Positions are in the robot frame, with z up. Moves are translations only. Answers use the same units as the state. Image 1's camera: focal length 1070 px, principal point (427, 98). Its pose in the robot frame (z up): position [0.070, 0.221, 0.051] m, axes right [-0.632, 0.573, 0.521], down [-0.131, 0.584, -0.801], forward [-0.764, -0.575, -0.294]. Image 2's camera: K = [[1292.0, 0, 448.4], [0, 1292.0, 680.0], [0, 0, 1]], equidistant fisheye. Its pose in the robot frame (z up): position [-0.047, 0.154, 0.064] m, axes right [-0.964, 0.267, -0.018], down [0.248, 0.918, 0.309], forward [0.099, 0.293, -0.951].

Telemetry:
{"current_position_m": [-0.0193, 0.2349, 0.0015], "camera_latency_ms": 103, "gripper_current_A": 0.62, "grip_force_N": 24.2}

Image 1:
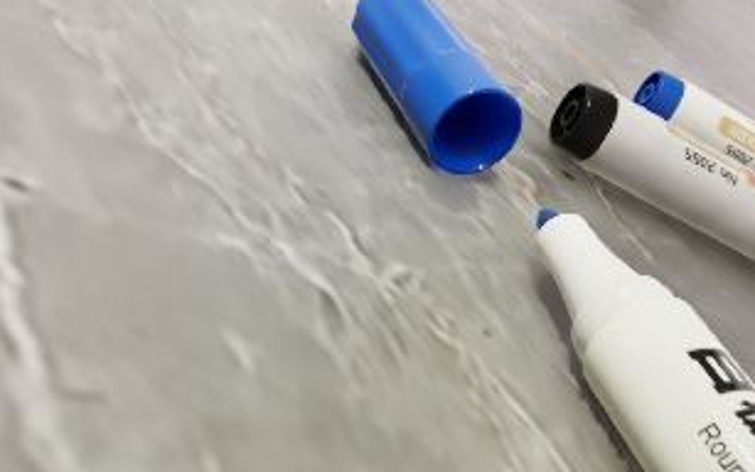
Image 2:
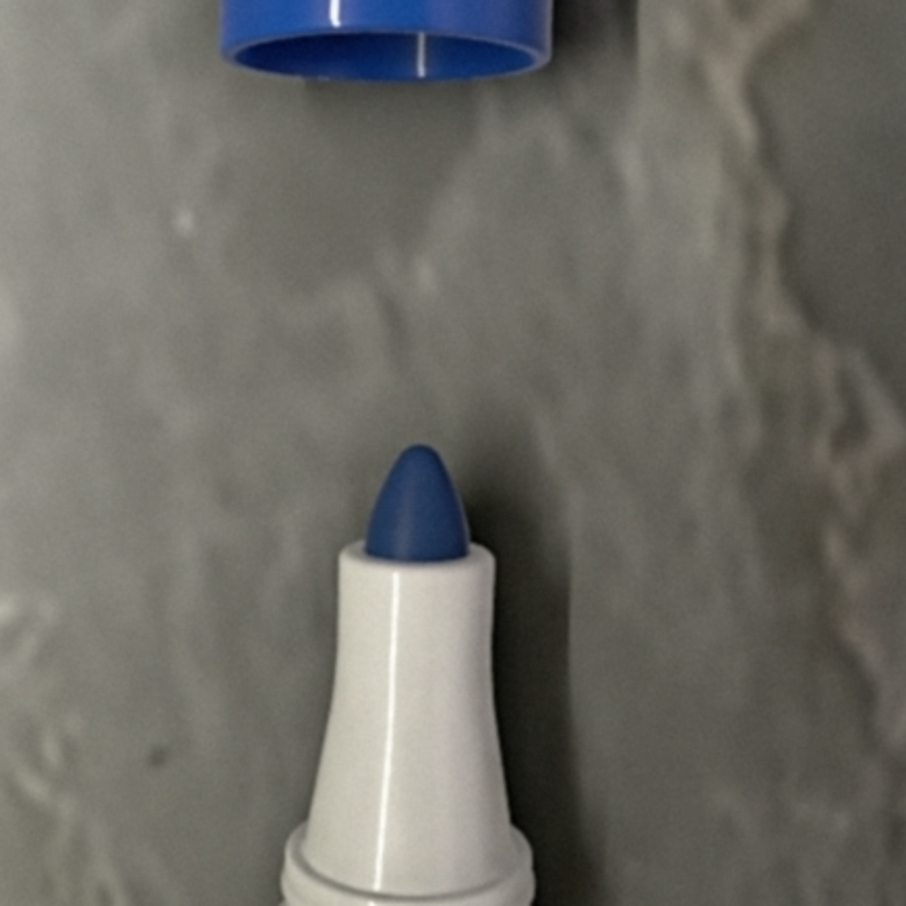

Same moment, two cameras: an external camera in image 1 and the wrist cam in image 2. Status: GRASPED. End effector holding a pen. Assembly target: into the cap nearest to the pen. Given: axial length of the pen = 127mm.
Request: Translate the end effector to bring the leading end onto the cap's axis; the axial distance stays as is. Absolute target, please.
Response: [-0.0176, 0.2344, 0.0015]
